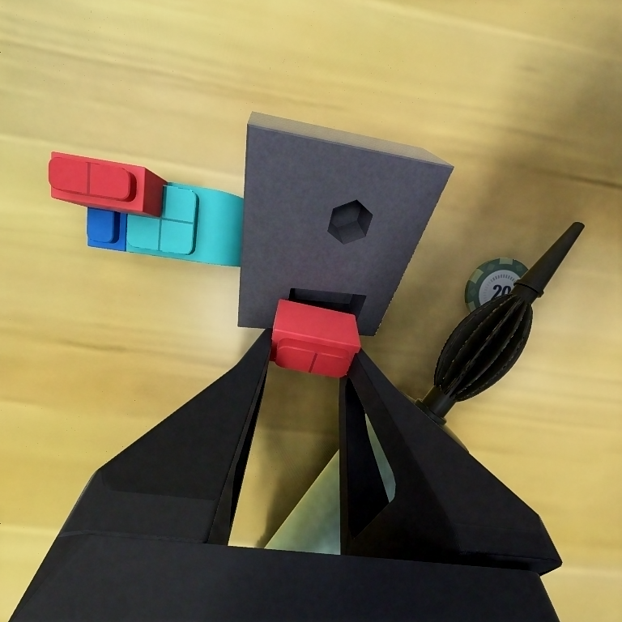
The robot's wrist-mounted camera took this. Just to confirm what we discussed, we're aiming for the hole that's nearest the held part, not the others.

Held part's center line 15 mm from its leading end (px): (313, 346)
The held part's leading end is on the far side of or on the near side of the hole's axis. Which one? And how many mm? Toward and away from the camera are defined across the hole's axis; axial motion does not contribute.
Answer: Far side, 2 mm
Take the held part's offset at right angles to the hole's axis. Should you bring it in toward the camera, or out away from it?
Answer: In toward the camera
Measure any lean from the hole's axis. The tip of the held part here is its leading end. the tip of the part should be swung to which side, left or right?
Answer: left
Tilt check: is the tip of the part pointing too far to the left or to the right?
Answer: right
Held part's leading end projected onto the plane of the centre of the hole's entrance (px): (311, 312)
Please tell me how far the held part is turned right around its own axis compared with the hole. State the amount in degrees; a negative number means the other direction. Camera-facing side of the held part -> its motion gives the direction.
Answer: 3.2
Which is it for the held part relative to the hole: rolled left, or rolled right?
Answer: Right
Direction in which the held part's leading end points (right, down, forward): [0.01, -0.58, 0.82]
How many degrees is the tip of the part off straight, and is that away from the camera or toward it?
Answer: 6.7°, away from the camera
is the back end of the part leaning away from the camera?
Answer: no
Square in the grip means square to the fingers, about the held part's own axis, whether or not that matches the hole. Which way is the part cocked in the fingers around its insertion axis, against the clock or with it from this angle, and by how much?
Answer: With the clock, 2.7°
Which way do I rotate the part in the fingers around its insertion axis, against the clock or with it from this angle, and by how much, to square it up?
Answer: Against the clock, 2.7°
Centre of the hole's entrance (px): (325, 307)
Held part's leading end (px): (313, 321)
